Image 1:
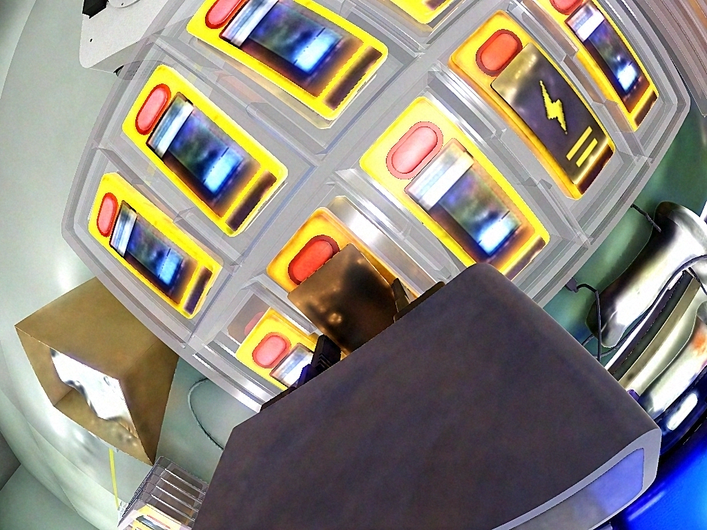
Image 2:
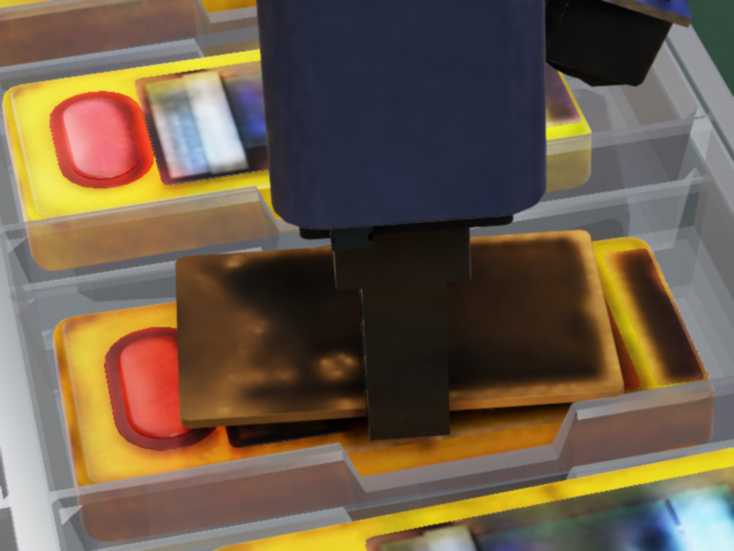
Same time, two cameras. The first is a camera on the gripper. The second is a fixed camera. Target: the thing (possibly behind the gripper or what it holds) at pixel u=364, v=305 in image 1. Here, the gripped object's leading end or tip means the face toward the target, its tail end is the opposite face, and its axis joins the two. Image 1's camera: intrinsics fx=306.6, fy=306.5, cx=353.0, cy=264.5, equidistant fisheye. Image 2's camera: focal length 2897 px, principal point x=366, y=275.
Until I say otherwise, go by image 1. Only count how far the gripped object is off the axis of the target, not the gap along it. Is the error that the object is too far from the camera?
Yes
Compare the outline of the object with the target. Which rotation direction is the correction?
Counterclockwise
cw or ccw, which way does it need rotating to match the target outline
ccw
